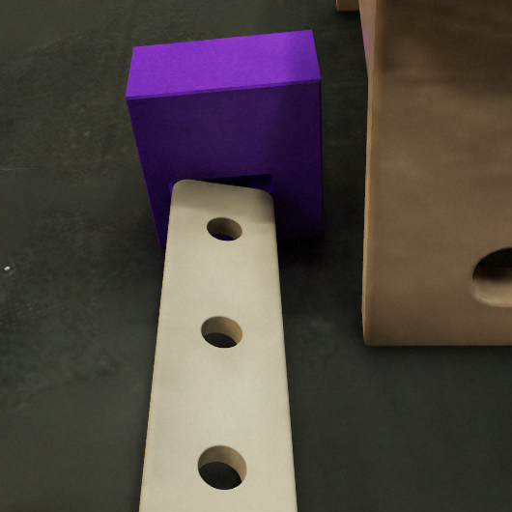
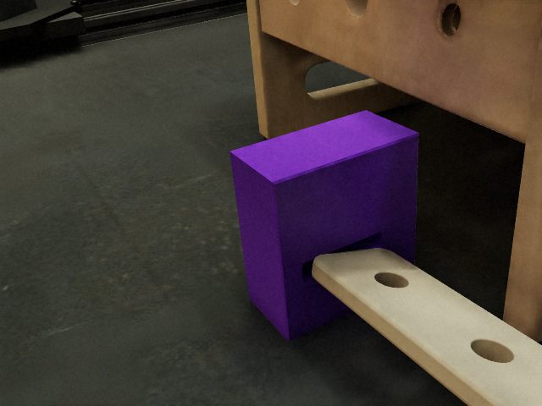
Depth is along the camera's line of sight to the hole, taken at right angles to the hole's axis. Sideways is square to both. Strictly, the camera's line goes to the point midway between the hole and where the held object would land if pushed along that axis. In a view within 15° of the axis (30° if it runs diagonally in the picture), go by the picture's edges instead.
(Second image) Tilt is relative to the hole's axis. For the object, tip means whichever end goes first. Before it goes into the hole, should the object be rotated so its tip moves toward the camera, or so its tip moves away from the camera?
It should be rotated so its tip moves toward the camera.

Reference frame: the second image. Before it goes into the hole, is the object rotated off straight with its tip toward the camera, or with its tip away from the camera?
It's rotated with its tip away from the camera.

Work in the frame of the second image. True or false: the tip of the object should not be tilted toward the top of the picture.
False

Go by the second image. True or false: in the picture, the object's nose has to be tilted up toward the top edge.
True

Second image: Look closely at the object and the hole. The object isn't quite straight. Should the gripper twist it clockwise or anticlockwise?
anticlockwise
